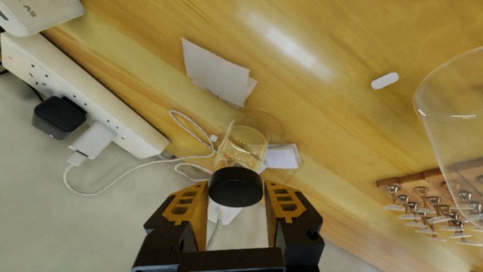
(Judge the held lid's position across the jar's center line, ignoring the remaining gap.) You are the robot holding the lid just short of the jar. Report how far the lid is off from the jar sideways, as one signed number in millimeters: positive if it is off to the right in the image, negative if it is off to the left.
+4.7 mm
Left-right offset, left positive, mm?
-4.7 mm
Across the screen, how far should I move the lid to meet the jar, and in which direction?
4.7 mm to the left
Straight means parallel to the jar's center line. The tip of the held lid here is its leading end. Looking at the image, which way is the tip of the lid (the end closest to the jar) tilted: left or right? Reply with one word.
left
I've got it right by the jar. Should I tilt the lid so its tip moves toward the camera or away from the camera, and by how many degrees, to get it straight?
Tip toward the camera, 9°
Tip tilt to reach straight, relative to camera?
9° toward the camera.
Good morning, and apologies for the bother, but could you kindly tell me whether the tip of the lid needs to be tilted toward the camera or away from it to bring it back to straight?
Toward
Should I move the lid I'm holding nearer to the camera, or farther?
I should move it farther.
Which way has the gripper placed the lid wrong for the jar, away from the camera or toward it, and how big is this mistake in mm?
Toward the camera, 4.8 mm.
